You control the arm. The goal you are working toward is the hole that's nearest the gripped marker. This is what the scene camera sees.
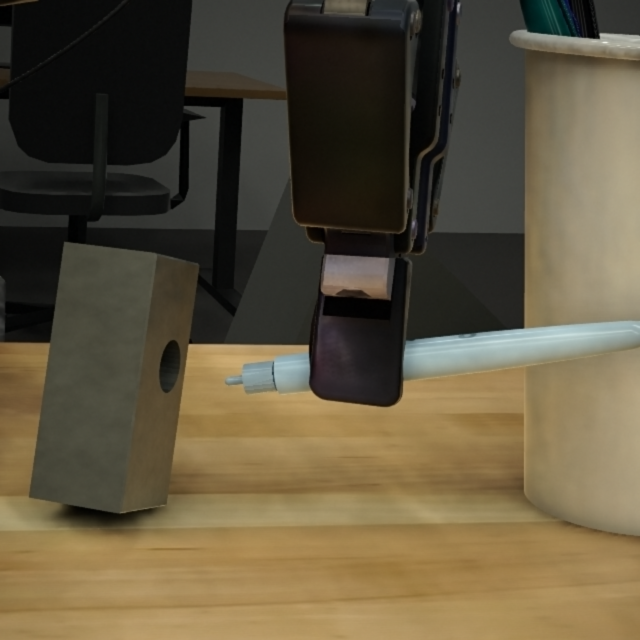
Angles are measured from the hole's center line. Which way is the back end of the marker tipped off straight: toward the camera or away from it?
The back end is tipped away from the camera.

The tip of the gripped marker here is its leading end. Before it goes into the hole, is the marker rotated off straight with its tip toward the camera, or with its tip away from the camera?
It's rotated with its tip toward the camera.

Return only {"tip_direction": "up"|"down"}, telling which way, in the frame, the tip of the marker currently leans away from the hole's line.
{"tip_direction": "down"}

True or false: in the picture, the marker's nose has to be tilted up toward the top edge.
True

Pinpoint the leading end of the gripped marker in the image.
(224, 381)

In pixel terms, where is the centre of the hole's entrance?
(170, 366)

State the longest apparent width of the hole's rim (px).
54 px

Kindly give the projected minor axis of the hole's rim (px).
20 px

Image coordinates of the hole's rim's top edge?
(173, 339)

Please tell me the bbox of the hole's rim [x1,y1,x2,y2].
[159, 339, 180, 392]

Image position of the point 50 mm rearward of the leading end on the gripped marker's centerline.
(410, 360)

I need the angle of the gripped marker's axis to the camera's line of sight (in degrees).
74°

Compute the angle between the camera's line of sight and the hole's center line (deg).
68°

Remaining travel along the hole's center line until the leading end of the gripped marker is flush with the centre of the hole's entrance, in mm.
16.1 mm

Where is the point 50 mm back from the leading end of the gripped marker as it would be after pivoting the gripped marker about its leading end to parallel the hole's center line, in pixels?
(407, 408)

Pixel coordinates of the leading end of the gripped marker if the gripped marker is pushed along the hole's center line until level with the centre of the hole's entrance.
(169, 373)
